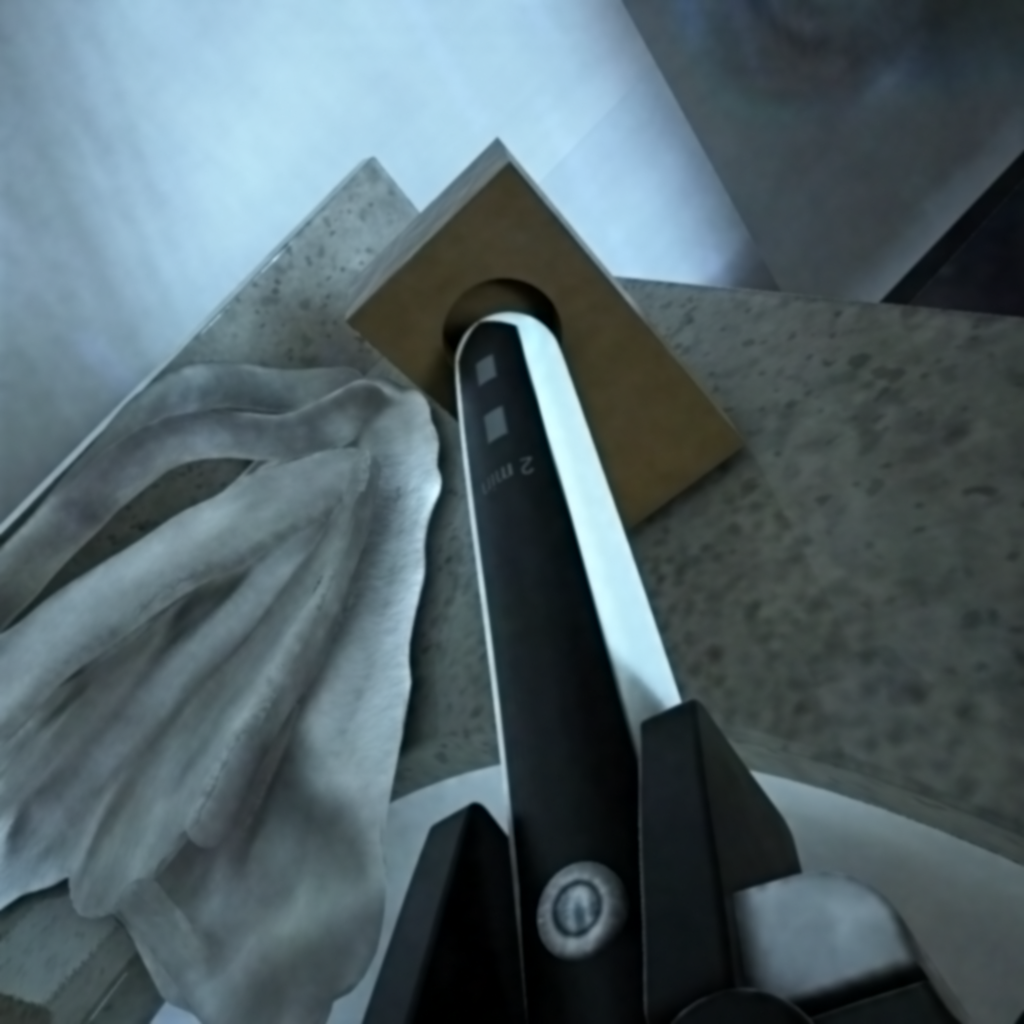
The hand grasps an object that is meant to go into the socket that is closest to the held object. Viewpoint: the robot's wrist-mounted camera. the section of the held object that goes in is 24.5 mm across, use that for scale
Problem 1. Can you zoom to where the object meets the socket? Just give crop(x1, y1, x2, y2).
crop(240, 160, 750, 670)
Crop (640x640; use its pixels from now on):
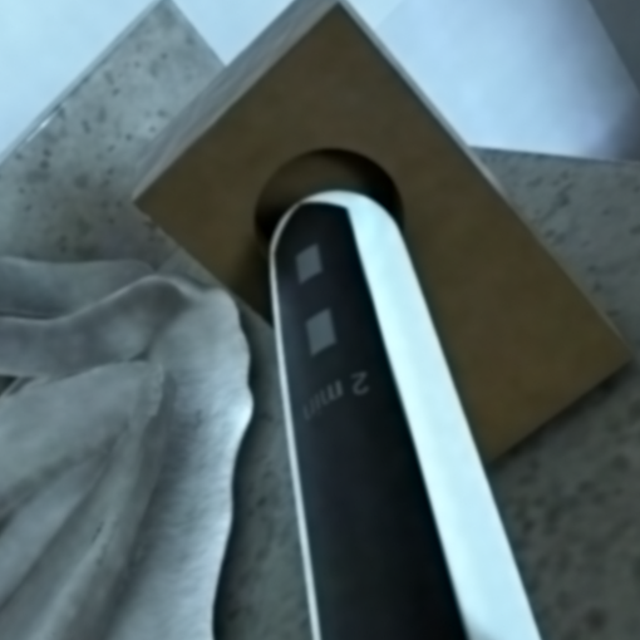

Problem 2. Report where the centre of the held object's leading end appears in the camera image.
(335, 246)

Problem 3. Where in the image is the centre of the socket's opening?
(329, 222)

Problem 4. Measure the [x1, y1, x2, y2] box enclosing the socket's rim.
[253, 148, 403, 290]

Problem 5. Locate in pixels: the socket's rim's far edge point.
(347, 288)

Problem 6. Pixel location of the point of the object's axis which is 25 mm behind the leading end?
(351, 325)

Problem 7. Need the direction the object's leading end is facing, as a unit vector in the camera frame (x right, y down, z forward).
[-0.11, -0.65, 0.75]

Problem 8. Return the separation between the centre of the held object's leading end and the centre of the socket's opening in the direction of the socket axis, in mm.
7

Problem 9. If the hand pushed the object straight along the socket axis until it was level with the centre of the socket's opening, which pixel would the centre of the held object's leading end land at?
(330, 230)

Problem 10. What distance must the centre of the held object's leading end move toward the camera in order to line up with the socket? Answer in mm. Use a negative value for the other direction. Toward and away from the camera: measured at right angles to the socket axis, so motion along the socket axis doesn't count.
2

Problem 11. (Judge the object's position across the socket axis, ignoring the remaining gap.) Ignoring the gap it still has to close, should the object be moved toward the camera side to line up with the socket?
Yes

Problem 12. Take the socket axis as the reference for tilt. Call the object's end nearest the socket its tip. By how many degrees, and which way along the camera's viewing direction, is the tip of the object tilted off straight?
5° toward the camera

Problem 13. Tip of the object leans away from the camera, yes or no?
No

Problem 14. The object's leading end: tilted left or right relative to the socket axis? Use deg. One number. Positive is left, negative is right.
-1

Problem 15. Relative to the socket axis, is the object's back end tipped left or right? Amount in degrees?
1° left
